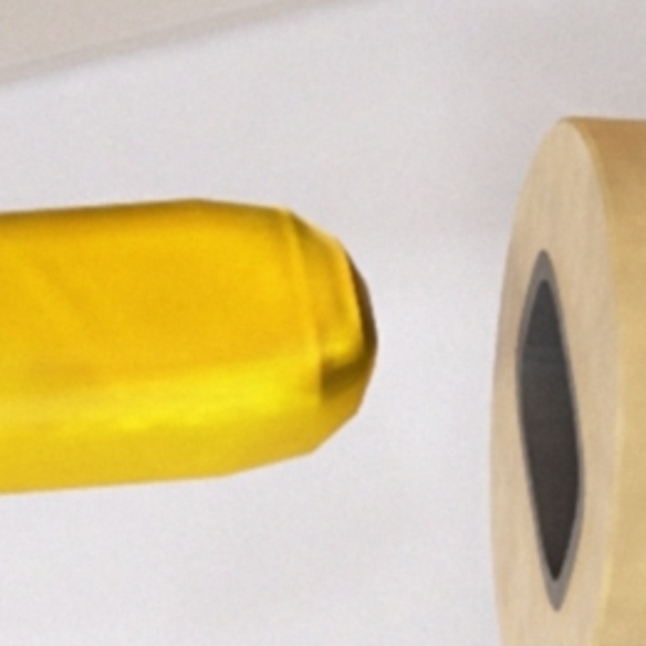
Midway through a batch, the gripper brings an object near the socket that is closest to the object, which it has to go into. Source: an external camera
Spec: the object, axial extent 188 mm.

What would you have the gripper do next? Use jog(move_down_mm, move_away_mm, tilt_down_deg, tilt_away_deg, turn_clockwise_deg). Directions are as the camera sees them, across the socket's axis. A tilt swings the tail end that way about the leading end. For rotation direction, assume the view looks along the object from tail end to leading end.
jog(9.2, 4.8, -7, -3, 0)

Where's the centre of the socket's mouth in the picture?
[549, 427]

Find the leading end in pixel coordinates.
[372, 323]

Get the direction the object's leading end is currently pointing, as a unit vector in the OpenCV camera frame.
[0.97, -0.09, 0.22]

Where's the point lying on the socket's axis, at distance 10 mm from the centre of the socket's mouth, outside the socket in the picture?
[445, 424]

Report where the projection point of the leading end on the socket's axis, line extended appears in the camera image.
[360, 421]

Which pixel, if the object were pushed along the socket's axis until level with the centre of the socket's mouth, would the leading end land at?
[563, 330]

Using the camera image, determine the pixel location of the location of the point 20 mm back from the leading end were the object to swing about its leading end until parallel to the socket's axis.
[157, 314]
